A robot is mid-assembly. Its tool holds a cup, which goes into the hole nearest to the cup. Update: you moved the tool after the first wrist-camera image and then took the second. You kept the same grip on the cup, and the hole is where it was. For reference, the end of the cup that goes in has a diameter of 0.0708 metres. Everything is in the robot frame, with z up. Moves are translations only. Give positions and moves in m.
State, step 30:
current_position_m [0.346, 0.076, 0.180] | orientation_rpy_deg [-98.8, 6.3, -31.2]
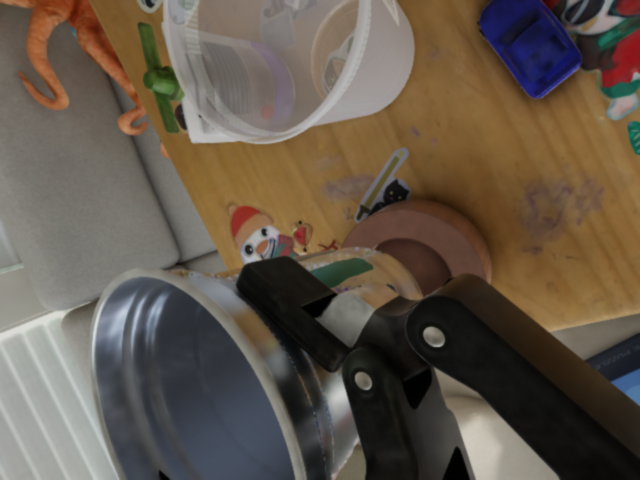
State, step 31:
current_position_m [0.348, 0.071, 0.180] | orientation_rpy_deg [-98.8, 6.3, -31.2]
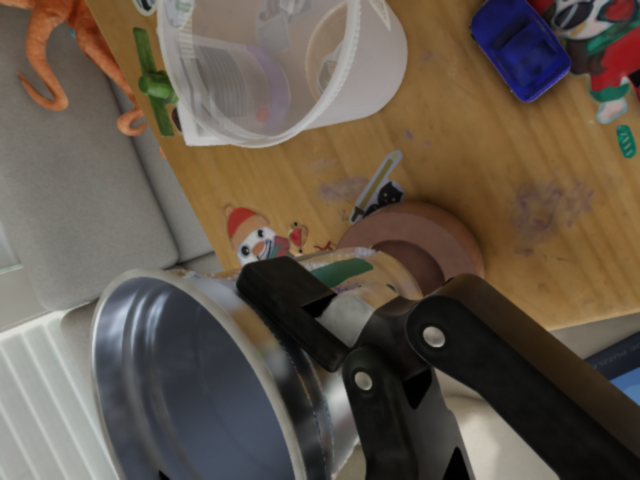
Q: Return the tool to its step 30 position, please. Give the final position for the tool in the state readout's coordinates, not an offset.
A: [0.346, 0.076, 0.180]
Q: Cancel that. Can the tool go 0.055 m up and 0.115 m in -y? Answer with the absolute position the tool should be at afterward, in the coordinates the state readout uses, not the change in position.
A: [0.348, -0.044, 0.235]
